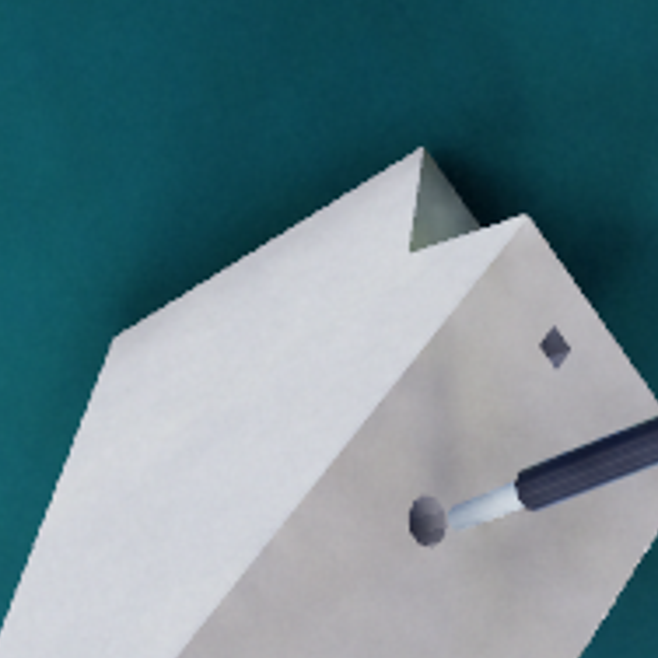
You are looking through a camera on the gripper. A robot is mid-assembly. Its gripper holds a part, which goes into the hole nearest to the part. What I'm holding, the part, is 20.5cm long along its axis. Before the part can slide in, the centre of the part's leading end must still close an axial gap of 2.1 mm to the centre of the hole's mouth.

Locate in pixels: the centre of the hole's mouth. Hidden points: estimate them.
[427, 521]
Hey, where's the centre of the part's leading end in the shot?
[457, 518]
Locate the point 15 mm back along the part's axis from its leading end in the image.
[570, 474]
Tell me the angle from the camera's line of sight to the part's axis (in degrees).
45
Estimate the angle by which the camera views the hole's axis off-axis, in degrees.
44
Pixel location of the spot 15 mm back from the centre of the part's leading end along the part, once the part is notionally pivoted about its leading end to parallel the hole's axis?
[574, 486]
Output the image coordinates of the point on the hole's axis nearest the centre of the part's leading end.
[443, 517]
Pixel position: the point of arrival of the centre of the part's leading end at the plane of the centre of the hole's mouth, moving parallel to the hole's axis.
[441, 522]
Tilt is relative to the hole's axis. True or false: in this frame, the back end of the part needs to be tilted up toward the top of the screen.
False
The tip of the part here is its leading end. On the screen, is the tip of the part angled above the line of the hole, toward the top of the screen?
No
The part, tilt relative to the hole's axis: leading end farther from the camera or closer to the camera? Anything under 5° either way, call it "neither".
neither
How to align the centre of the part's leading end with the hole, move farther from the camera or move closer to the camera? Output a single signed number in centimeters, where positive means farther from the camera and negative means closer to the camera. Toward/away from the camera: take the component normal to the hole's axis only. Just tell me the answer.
-0.2
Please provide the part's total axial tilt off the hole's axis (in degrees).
4
